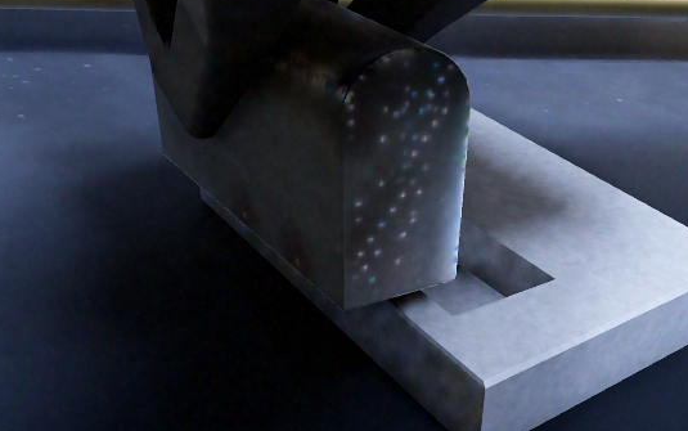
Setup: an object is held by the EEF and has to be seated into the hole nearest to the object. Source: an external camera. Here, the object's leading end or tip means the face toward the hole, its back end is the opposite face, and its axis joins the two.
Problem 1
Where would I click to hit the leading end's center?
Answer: [296, 212]
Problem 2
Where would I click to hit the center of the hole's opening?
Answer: [393, 213]
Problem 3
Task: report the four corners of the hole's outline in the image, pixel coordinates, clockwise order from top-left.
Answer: [255, 158], [348, 138], [555, 279], [456, 318]
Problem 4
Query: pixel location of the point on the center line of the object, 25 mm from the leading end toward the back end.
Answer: [290, 63]
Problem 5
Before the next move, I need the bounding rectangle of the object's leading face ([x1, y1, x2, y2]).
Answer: [163, 141, 455, 314]
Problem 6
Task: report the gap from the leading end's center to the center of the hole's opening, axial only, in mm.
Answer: 2.6 mm
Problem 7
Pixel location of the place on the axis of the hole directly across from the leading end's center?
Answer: [393, 200]
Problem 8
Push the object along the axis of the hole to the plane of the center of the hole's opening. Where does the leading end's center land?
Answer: [297, 225]
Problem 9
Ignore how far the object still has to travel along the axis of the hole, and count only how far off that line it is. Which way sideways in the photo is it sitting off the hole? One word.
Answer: left
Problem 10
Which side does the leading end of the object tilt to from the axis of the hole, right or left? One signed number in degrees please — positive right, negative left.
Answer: -2
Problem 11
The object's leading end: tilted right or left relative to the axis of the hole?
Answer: Left
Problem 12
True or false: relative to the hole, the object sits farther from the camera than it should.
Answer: False
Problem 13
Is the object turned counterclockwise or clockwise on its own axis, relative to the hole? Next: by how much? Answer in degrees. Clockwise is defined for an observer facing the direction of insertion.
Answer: 0°
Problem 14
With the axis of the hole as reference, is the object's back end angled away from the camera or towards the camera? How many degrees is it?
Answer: Away, 3°
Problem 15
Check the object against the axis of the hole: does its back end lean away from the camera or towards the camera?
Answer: Away
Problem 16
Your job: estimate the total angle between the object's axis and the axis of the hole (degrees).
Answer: 3°
